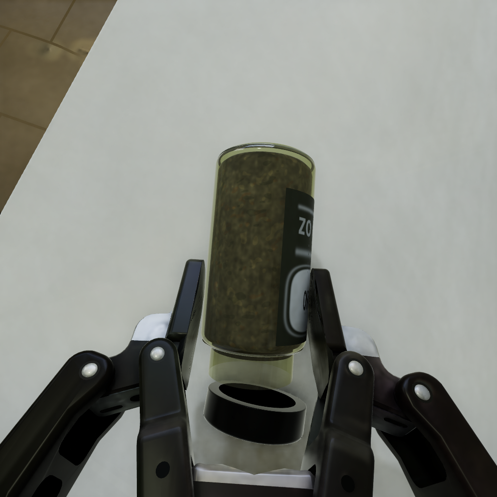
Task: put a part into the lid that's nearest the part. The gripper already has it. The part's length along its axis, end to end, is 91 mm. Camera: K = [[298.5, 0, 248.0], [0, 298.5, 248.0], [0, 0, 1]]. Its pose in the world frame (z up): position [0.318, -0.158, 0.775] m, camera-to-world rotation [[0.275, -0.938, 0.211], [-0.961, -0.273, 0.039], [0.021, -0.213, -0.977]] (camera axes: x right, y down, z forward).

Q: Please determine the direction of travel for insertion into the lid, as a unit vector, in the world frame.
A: [-1.00, -0.10, 0.01]

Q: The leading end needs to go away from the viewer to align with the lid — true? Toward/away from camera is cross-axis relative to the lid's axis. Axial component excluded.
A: yes

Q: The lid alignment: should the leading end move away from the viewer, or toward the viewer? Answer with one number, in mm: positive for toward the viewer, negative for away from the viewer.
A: -14

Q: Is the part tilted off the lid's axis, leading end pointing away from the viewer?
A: yes

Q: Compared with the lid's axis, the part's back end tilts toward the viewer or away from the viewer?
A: toward

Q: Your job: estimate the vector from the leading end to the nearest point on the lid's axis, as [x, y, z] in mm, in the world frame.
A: [0.4, -5.3, -14.0]

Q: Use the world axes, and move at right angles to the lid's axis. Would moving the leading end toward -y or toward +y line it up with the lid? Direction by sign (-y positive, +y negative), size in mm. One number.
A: +5

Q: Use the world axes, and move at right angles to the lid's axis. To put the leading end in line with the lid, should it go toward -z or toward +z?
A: -z

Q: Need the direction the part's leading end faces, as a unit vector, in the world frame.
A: [-0.97, -0.20, -0.13]

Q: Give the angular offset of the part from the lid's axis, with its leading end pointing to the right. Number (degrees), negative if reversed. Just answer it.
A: +5

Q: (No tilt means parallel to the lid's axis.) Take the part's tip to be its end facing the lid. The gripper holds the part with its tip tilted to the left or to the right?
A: The tip is tilted to the right.

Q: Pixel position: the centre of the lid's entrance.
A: [256, 394]

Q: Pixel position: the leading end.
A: [250, 373]

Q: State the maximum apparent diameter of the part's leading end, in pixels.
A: 84 px

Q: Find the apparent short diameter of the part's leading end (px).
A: 28 px

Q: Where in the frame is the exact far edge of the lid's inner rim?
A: [257, 385]

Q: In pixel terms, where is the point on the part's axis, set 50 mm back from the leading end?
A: [259, 253]

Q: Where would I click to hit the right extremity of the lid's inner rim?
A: [295, 402]

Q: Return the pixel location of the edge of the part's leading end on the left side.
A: [209, 369]

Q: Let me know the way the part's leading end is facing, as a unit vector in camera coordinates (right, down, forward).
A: [-0.08, 0.99, -0.09]

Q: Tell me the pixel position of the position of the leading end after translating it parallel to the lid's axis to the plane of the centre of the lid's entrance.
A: [245, 400]

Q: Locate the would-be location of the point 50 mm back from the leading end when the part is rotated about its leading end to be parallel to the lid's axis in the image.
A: [269, 257]
